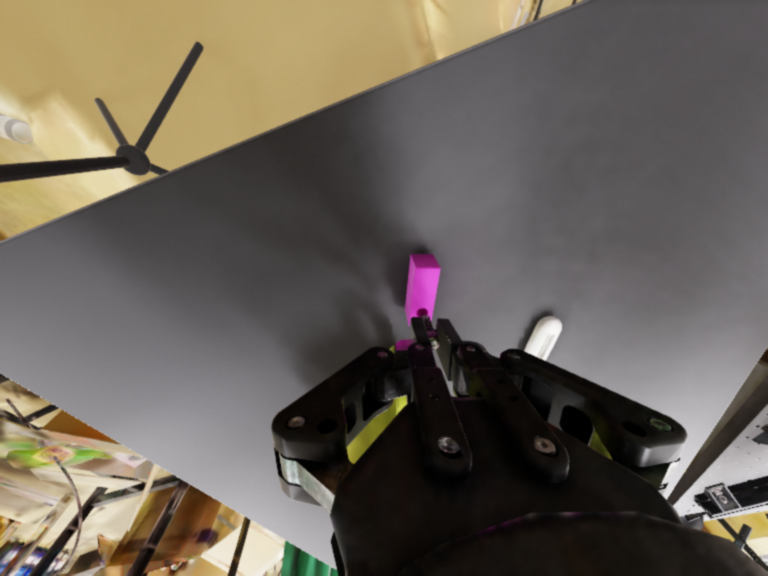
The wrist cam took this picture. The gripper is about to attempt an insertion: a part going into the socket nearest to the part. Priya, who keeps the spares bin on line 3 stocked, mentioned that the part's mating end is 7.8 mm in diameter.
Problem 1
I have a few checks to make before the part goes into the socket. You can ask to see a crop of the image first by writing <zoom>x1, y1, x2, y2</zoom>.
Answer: <zoom>370, 270, 470, 370</zoom>
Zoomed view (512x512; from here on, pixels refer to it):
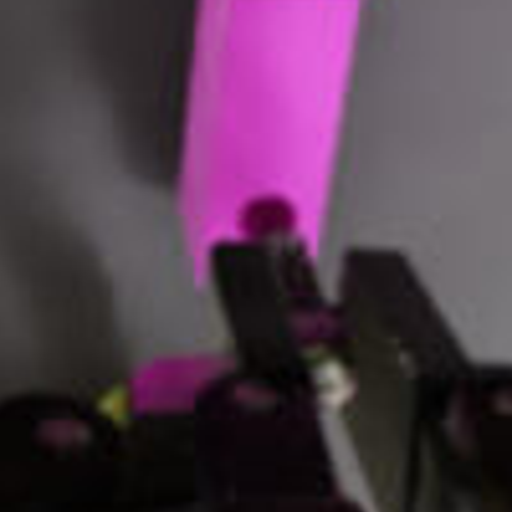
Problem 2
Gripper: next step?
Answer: It's lined up and straight, so slide it straight in.
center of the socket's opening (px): (267, 219)
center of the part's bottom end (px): (278, 252)
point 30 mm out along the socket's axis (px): (314, 367)
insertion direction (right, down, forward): [-0.06, -0.51, 0.86]
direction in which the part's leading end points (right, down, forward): [-0.04, -0.53, 0.85]
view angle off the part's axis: 40.8°
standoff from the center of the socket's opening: 7 mm
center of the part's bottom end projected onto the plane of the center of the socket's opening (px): (268, 220)
